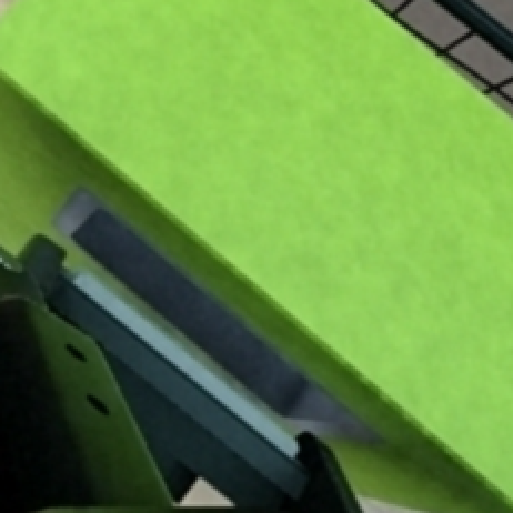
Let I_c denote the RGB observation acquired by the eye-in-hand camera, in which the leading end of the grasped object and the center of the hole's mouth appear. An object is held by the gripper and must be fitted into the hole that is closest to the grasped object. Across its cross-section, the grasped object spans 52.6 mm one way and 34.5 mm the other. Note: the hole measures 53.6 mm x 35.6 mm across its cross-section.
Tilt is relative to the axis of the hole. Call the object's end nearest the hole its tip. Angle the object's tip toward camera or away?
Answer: away
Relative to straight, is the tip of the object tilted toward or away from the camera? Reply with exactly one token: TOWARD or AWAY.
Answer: TOWARD
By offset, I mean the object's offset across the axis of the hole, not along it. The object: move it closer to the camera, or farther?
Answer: Farther
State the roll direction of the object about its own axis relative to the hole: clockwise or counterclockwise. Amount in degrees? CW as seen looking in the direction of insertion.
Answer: 1° clockwise
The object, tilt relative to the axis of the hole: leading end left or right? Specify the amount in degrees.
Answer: 1° right
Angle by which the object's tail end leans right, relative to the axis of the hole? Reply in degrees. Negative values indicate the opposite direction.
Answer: -1
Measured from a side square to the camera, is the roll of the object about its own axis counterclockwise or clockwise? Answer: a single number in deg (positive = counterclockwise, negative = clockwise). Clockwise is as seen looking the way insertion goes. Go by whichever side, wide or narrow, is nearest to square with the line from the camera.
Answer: -12
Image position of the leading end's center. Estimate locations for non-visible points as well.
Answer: [181, 345]
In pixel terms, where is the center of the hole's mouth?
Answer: [199, 321]
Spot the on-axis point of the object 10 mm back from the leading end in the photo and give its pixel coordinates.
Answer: [144, 393]
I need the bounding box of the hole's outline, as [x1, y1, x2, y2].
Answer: [68, 204, 361, 425]
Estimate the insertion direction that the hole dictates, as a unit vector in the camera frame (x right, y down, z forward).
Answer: [0.62, -0.72, 0.32]
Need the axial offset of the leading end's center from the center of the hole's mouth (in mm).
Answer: 6.1
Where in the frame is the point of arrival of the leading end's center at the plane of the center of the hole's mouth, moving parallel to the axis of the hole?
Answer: [202, 317]
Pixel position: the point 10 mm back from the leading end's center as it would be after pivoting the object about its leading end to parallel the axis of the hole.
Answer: [145, 393]
